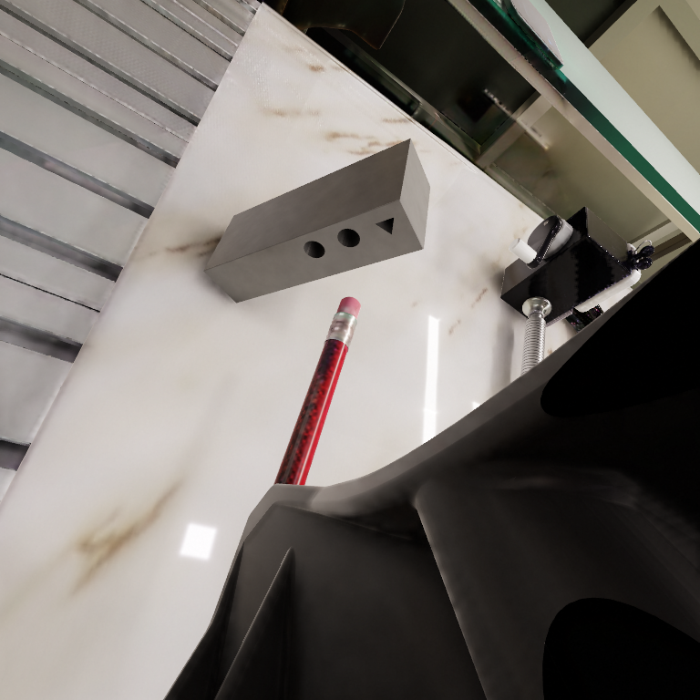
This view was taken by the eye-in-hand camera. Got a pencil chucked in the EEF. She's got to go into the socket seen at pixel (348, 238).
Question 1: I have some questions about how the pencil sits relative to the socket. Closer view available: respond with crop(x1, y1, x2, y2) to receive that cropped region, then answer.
crop(290, 220, 500, 430)
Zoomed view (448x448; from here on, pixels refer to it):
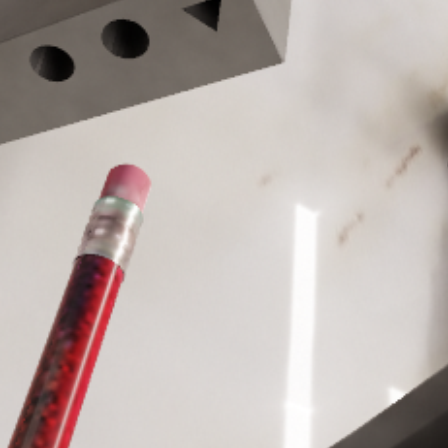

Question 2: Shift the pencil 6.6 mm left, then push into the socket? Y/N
No. Swing the pencil's tail end 4° right, pivoting on its leading end. Then make that move, and push it straight in.

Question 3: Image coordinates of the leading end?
[130, 176]

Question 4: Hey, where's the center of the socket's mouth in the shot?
[125, 39]

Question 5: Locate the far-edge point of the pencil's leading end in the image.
[126, 190]

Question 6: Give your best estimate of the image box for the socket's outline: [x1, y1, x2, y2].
[101, 19, 149, 58]

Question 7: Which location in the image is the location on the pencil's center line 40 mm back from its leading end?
[57, 392]

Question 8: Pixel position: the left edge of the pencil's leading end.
[109, 169]

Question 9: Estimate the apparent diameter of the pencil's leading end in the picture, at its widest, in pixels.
45 px

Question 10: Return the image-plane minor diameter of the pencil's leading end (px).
30 px

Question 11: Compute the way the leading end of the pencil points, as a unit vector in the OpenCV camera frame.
[0.25, -0.79, 0.57]

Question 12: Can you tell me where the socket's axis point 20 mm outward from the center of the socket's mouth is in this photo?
[104, 117]

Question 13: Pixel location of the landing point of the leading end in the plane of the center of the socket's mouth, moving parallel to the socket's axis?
[160, 50]

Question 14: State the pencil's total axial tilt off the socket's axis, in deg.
4°
